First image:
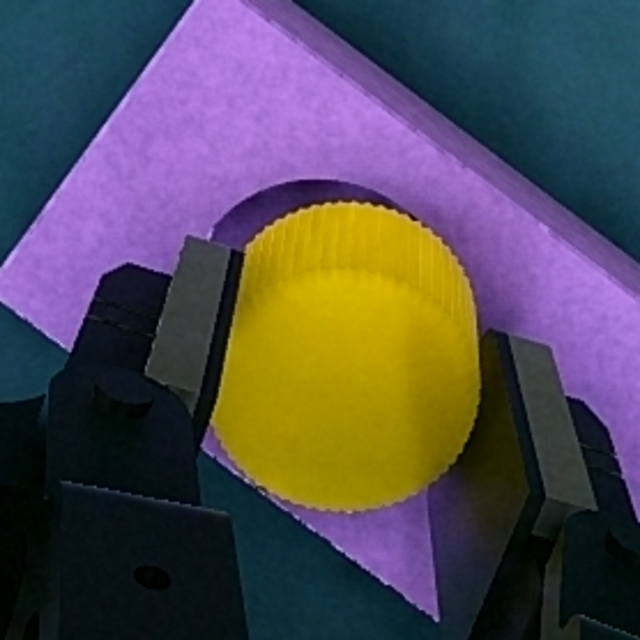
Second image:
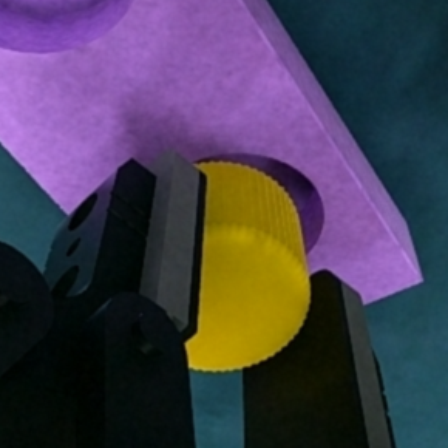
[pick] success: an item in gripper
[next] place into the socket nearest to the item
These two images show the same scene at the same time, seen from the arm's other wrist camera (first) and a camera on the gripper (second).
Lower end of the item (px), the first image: (347, 317)
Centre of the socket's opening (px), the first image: (320, 312)
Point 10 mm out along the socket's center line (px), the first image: (310, 341)
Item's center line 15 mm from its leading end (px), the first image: (343, 382)
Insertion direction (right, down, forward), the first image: [0.09, -0.21, 0.97]
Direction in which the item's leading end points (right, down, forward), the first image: [0.02, -0.34, 0.94]
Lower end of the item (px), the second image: (215, 232)
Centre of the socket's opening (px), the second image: (234, 222)
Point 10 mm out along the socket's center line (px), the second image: (237, 265)
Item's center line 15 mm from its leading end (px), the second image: (218, 289)
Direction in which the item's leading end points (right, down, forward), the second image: [-0.04, -0.40, 0.91]
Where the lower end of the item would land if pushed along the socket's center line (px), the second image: (215, 219)
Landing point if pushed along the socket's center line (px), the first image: (350, 309)
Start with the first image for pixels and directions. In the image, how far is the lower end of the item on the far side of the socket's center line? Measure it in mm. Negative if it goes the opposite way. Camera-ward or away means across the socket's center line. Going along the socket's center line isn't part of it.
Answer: -2
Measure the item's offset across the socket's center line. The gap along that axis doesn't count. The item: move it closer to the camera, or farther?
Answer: Farther
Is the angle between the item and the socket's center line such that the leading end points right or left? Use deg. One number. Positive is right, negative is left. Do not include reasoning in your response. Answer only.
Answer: -6
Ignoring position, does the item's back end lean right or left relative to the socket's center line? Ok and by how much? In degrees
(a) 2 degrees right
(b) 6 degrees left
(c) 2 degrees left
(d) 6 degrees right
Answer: d
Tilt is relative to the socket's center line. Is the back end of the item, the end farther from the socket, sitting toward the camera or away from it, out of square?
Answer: Away from it
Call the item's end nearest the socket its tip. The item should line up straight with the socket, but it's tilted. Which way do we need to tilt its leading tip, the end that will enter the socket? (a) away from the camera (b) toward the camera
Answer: a
